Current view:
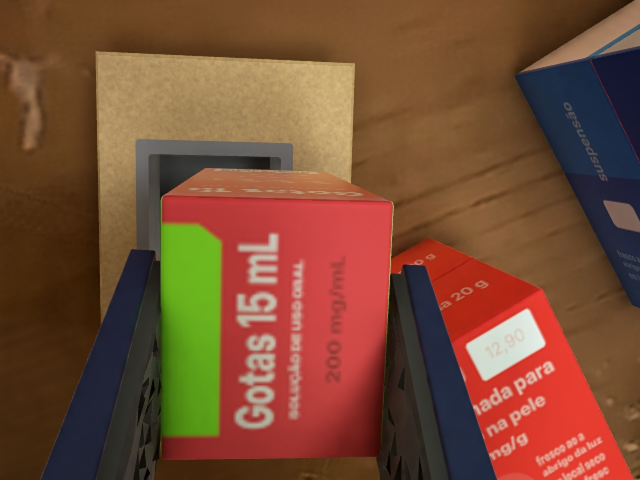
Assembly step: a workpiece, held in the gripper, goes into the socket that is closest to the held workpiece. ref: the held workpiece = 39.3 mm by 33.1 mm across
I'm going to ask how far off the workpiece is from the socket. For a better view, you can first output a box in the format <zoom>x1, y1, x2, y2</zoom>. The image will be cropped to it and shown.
<zoom>60, 50, 410, 400</zoom>
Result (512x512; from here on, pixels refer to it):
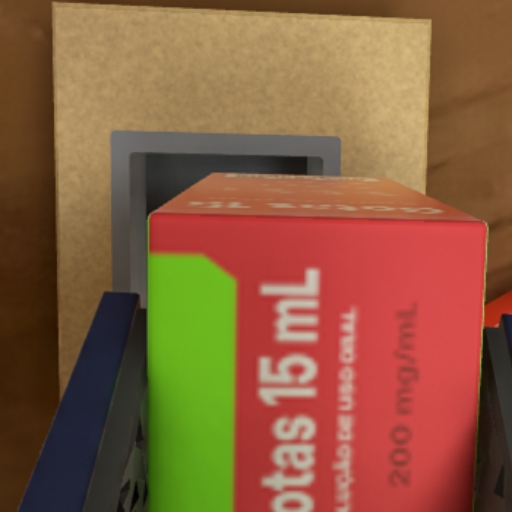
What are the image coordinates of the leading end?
[299, 280]
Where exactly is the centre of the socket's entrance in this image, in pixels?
[227, 265]
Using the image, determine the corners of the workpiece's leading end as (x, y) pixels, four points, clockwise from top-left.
[210, 172], [391, 177], [383, 384], [208, 382]
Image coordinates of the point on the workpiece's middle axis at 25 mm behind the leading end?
[302, 304]
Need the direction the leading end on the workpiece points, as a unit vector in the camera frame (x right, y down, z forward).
[-0.10, -0.15, 0.98]
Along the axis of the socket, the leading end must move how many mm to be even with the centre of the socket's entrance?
Hard to tell from nearly end-on: about 6 to 27 mm. A side view would settle it.
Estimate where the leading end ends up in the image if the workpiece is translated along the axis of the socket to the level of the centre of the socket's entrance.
[293, 270]
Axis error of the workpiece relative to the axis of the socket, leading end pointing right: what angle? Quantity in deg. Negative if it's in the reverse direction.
3
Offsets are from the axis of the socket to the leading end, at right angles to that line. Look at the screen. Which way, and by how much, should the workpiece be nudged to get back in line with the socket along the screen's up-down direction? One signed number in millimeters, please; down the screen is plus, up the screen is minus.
-1 mm
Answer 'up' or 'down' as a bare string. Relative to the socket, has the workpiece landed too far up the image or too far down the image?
down
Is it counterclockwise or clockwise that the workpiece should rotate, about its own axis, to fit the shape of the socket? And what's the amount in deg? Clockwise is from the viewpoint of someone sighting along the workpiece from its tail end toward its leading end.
0 degrees
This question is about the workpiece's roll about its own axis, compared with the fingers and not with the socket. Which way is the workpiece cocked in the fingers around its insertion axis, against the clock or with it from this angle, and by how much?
Against the clock, 2°
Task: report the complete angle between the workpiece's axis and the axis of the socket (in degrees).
3
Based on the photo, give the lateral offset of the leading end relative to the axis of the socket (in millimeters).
13
